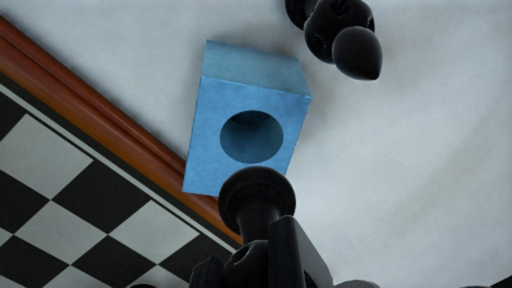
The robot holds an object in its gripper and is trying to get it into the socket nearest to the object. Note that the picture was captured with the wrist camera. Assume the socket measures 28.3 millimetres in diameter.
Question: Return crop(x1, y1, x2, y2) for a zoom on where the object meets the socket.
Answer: crop(110, 18, 380, 288)
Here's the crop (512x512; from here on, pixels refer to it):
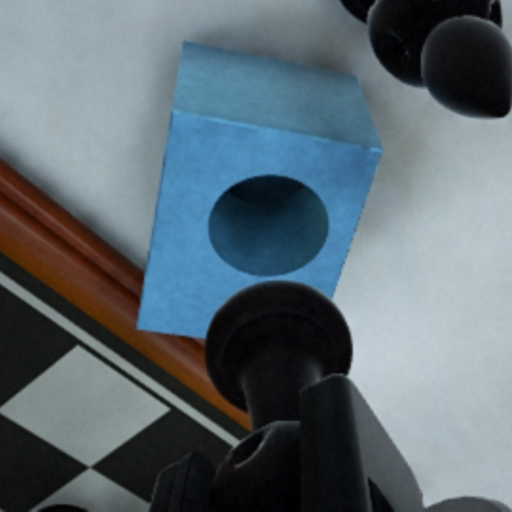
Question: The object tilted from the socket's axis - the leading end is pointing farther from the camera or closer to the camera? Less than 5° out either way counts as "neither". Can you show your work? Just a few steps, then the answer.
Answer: Leading end at (277,342)
30 mm back along its center line: (286,449)
If it were straight, that would be at (287,479)
The difference has a component of 26.7 px closer to the camera
At about 4.53 px/mm, that's 26.7 / 4.53 = 5.9 mm
Its back end leans asin(5.9 / 30) = 11° that way, so its leading end points farther from the camera
Answer: farther
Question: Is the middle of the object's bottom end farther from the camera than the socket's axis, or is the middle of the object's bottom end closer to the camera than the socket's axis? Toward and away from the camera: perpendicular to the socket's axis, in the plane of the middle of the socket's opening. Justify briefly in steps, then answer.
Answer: Leading end at (277,342), socket at (268,228)
Gap along the axis ≈ 44.5 mm
Pushed straight in, it lands at (268,212)
Its miss has a component of 16.0 px closer to the camera
Scale that way ≈ 3.64 px/mm
Offset = 16.0 / 3.64 = 4.4 mm
Answer: closer
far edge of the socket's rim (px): (272,276)
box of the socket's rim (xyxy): [208, 175, 329, 276]
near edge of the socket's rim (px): (264,175)
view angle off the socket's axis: 33°
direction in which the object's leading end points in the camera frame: [-0.04, -0.38, 0.92]
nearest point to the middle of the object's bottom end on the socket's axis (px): (278,360)
